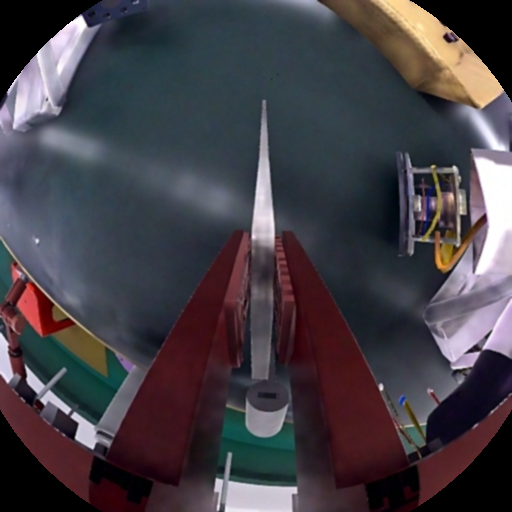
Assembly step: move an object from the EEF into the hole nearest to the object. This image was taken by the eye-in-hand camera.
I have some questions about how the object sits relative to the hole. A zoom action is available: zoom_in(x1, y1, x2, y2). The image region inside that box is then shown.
zoom_in(210, 320, 320, 430)
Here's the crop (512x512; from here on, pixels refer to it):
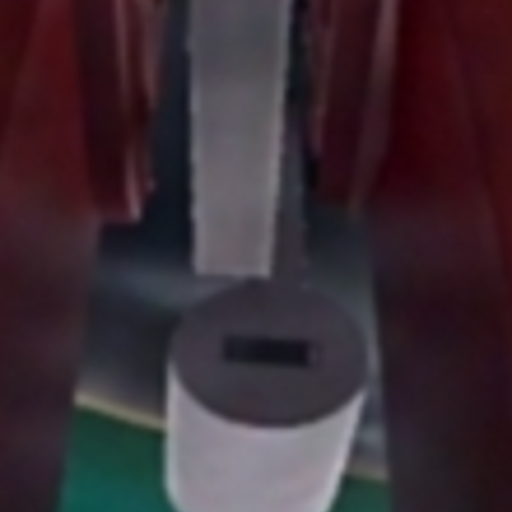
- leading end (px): (232, 268)
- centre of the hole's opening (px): (271, 351)
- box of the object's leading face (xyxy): [194, 260, 270, 276]
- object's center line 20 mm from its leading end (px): (237, 145)
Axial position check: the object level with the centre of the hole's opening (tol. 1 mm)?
no
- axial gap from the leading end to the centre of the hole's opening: 13 mm
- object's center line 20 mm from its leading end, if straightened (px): (243, 141)
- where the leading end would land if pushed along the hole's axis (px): (226, 333)
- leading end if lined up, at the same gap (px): (280, 287)
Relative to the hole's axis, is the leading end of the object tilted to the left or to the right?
right
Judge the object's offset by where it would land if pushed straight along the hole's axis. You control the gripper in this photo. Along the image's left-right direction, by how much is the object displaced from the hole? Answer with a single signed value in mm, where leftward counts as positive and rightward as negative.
+6 mm
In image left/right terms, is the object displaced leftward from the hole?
Yes
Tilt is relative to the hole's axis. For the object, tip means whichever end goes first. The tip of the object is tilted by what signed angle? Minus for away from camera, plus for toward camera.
-2°
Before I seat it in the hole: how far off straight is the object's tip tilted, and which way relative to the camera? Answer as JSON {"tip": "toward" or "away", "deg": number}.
{"tip": "away", "deg": 2}
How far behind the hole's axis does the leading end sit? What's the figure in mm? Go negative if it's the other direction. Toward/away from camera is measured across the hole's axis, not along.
+2
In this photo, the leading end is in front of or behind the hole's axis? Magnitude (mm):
behind, 2 mm
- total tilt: 2°
